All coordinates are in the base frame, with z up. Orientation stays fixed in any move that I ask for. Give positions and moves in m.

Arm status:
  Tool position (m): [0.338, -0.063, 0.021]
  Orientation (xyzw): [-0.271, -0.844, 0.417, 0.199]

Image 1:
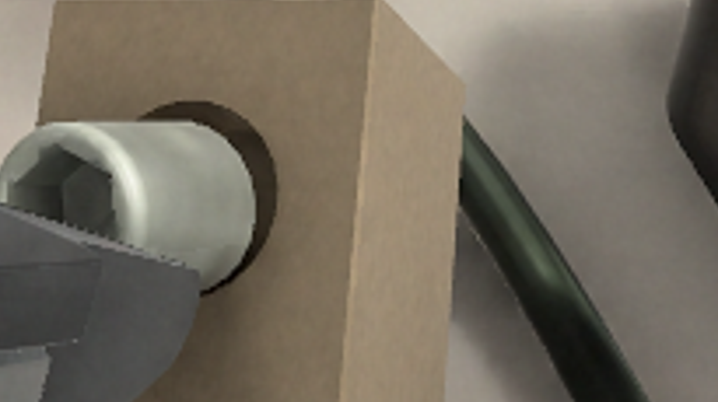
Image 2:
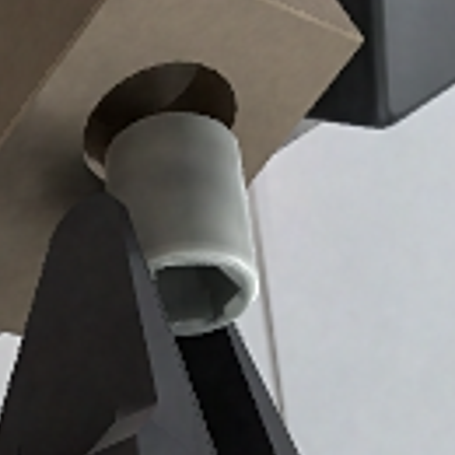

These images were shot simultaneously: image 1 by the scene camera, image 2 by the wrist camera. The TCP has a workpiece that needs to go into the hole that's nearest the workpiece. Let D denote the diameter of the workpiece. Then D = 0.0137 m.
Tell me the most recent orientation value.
[-0.271, -0.844, 0.417, 0.199]
